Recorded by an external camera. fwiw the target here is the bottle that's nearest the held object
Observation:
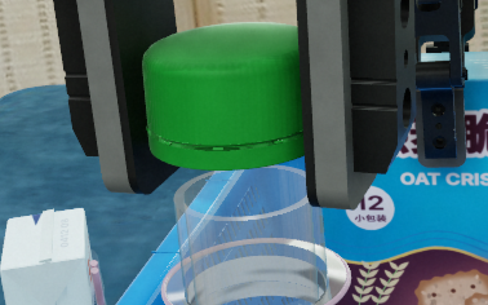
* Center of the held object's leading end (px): [239, 138]
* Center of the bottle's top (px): [245, 190]
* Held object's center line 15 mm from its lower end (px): [231, 52]
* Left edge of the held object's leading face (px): [149, 146]
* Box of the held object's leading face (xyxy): [150, 110, 330, 171]
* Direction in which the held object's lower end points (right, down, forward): [0.09, 0.95, 0.29]
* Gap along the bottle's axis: 8.5 mm
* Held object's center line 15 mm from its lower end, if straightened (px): [230, 52]
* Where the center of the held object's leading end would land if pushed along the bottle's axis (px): [244, 185]
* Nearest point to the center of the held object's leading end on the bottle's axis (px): [241, 143]
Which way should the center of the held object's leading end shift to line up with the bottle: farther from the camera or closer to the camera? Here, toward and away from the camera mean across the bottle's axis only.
Closer
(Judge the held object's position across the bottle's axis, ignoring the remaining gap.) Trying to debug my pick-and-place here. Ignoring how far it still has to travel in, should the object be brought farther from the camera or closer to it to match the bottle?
Closer
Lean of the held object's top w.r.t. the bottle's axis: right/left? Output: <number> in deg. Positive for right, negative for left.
0.9
